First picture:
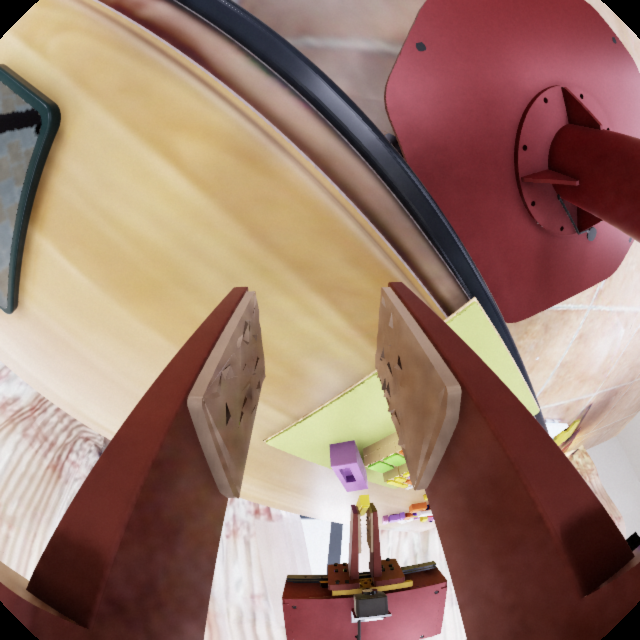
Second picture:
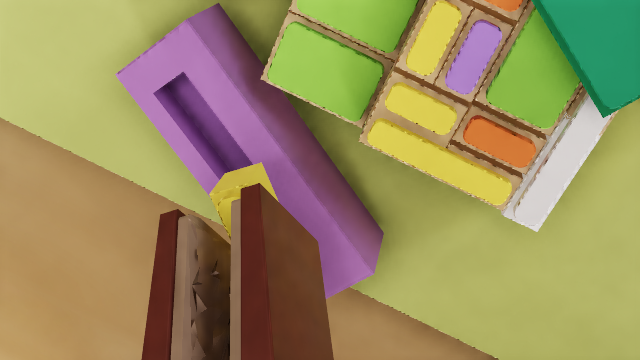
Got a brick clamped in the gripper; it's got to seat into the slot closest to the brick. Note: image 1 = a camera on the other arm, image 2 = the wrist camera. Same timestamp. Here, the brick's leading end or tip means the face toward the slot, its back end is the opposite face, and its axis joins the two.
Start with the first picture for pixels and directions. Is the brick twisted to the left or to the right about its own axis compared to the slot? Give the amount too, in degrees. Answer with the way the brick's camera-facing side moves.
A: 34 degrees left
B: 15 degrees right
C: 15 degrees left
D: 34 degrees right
B

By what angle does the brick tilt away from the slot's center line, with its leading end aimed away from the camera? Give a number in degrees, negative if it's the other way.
-1

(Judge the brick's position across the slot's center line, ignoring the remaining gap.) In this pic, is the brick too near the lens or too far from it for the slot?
Too far

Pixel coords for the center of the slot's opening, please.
(347, 475)

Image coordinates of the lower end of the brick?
(362, 500)

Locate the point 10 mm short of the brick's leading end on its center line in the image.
(363, 510)

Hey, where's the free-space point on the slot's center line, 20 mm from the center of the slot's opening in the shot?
(349, 497)

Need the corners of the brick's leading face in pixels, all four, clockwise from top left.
(359, 495), (368, 494), (364, 504), (355, 505)

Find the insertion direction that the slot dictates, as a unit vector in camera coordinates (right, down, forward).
[-0.03, -0.60, 0.80]

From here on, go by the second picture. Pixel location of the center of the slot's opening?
(215, 144)

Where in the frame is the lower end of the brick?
(274, 239)

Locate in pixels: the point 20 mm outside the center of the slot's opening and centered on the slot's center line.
(181, 180)

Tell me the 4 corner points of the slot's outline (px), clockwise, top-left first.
(152, 93), (183, 71), (275, 194), (245, 213)

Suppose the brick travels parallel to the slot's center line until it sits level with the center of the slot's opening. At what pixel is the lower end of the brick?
(295, 201)

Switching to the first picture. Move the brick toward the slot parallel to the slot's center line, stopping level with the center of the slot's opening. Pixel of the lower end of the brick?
(359, 482)

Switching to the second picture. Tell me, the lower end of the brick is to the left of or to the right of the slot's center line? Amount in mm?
Right, 18 mm
